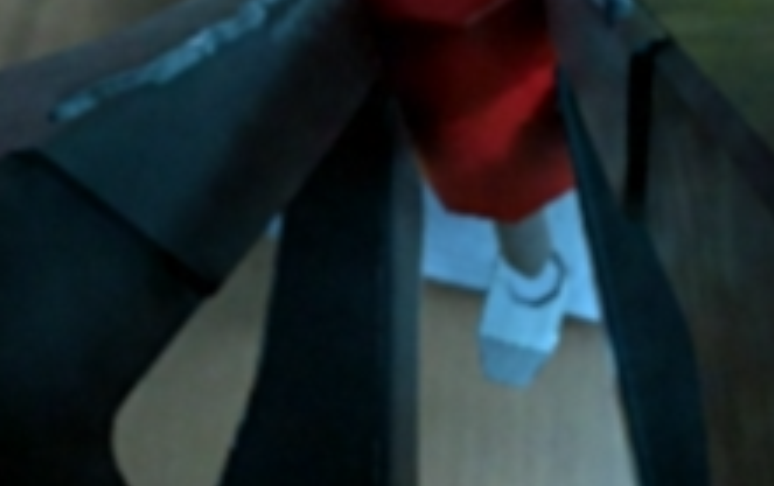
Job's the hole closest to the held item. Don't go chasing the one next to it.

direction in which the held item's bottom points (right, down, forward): [0.09, 0.41, 0.91]
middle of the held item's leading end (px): [532, 270]
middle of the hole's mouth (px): [532, 273]
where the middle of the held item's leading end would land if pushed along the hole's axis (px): [534, 276]
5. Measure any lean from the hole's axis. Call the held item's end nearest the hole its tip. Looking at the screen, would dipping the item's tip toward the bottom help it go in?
No
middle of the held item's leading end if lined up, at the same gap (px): [529, 266]
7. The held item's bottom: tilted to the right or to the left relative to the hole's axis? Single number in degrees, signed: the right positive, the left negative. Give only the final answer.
5
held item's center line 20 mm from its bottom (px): [511, 186]
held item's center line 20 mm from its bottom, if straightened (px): [530, 265]
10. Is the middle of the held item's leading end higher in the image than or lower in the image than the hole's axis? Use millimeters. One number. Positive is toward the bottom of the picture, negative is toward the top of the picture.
0
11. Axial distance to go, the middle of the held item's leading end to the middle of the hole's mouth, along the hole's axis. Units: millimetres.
Unclear when looking along the axis: about 24 to 42 mm. A side view would settle it.
